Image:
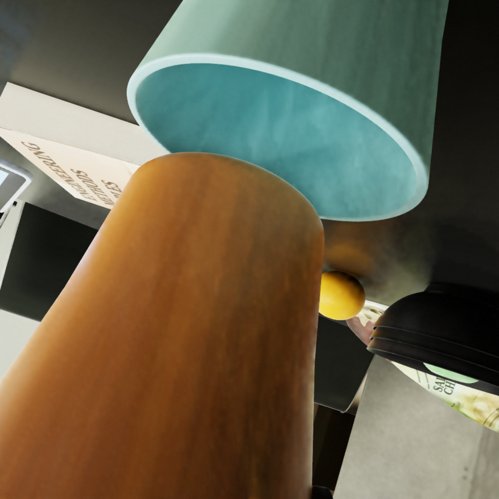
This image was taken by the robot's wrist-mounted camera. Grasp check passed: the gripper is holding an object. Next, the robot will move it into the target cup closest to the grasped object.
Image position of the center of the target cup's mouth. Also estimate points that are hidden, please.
[270, 160]

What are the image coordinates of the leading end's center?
[228, 210]

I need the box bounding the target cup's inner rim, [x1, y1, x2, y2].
[135, 64, 416, 218]

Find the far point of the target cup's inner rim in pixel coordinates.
[253, 198]

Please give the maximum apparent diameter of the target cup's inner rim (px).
296 px

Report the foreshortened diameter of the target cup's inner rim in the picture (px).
123 px

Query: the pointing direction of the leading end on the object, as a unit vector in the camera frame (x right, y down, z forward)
[0.24, -0.87, 0.44]

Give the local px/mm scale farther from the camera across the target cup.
1.5

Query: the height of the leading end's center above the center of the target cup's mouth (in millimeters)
11 mm

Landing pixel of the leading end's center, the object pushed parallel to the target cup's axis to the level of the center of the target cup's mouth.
[241, 177]

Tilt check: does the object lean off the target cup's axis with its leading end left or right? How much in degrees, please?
left, 3°

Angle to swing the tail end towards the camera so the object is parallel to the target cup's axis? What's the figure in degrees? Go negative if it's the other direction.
-15

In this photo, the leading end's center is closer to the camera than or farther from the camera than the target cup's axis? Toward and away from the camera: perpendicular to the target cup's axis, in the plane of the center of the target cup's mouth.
farther

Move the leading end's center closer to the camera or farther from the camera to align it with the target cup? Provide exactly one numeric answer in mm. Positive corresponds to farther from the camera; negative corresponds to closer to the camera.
-21
